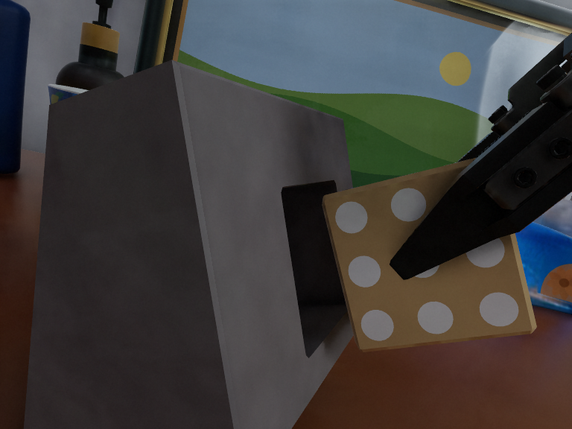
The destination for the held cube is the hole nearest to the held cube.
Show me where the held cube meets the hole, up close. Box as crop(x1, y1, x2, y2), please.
crop(150, 149, 430, 429)
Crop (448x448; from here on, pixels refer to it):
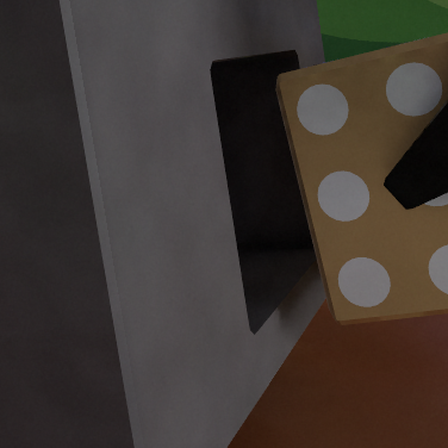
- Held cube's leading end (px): (319, 177)
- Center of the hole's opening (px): (277, 171)
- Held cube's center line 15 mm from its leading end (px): (381, 165)
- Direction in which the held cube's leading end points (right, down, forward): [-0.92, 0.22, 0.31]
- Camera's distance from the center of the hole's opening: 14.4 cm
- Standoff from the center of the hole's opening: 5.5 mm
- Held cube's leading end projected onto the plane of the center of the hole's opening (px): (297, 178)
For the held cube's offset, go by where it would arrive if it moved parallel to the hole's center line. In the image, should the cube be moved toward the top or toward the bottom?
Top
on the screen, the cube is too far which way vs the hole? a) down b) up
a
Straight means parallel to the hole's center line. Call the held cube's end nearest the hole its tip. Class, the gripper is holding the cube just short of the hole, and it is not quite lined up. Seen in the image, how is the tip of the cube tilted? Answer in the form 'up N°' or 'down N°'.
down 7°
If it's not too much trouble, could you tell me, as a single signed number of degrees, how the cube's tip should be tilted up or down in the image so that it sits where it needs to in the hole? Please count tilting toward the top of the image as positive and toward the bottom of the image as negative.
+7°
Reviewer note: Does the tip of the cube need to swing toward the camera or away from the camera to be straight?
The tip needs to swing 7° away from the camera.
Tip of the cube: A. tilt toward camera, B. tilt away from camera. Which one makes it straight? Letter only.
B
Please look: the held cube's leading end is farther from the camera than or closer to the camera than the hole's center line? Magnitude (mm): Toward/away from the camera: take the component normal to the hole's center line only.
Farther, 13.4 mm
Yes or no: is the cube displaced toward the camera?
No
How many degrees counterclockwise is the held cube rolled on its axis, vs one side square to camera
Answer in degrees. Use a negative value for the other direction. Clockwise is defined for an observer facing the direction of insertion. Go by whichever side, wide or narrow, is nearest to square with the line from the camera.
10
